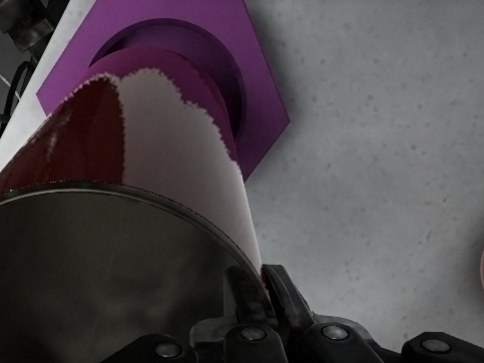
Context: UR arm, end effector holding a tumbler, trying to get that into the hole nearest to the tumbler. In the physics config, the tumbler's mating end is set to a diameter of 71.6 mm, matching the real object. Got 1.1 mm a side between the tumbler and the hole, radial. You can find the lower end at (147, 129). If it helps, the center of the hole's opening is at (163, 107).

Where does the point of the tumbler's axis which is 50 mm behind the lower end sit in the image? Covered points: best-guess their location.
(134, 182)
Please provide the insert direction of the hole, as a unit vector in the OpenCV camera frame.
[0.02, -0.25, 0.97]
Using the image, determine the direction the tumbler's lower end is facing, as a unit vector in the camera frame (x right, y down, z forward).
[0.08, -0.58, 0.81]
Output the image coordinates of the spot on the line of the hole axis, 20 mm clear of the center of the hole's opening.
(162, 106)
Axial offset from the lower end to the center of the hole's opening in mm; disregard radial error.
Hard to tell when looking along the axis: roughly 0 to 20 mm. A look from the side would settle it.
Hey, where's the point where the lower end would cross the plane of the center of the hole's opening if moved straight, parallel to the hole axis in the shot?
(148, 129)
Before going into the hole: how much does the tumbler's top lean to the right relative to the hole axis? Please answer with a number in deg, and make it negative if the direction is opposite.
-3.5
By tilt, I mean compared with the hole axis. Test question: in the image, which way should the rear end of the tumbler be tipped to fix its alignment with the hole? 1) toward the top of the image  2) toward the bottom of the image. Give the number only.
1
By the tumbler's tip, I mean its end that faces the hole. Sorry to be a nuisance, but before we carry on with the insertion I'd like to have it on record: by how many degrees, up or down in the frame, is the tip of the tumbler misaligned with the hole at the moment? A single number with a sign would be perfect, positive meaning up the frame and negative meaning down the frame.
+21.3°
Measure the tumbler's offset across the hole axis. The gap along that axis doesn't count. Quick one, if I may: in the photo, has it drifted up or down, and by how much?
Down, 9.2 mm
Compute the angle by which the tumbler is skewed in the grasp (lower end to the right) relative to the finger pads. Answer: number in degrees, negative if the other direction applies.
+6.2
